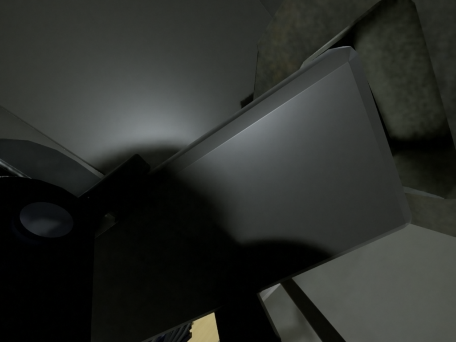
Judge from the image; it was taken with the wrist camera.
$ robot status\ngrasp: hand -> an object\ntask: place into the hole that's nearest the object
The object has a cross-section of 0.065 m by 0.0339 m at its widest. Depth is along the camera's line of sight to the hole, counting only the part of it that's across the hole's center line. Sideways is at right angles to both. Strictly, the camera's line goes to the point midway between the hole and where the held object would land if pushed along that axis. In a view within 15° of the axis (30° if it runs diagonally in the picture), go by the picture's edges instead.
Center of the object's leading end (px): (352, 139)
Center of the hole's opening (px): (368, 125)
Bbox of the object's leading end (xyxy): [300, 35, 419, 221]
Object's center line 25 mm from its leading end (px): (294, 172)
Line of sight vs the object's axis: 61°
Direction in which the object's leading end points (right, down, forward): [0.84, -0.52, -0.16]
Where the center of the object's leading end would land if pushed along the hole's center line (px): (363, 129)

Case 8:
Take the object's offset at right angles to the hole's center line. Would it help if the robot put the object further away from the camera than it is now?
No

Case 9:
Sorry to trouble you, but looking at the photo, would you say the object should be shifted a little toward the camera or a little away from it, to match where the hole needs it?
toward

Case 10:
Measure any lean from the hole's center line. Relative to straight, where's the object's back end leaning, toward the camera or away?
It's leaning away from the camera.

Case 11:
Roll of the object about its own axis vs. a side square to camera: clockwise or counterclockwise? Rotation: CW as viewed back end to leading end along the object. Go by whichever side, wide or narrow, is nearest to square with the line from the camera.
Clockwise

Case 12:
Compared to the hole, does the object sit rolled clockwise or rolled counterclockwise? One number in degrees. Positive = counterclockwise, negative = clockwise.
-1
